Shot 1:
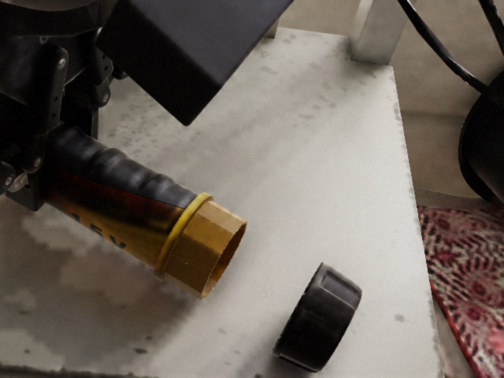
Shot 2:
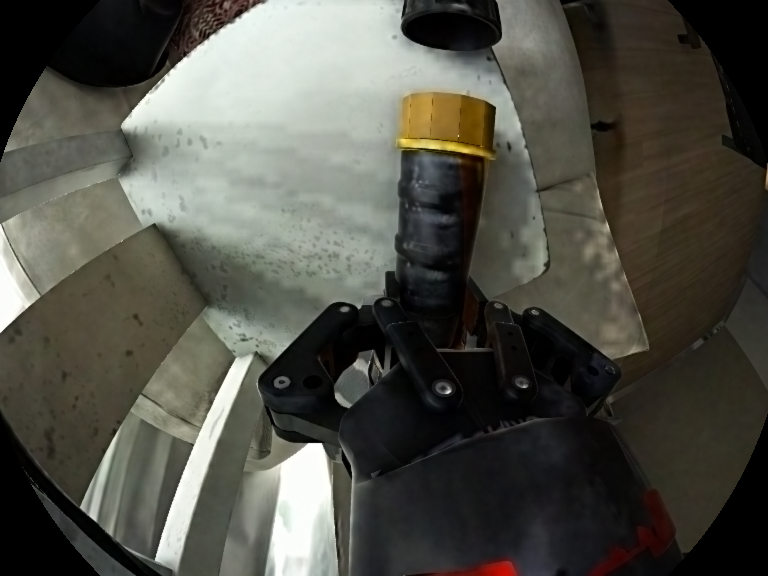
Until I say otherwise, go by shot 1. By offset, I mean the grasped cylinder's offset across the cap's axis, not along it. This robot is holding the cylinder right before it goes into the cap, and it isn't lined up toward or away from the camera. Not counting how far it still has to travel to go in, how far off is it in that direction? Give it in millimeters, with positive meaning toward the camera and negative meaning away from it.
+2.5 mm
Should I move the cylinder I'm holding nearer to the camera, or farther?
I should move it farther.
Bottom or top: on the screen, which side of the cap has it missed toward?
top
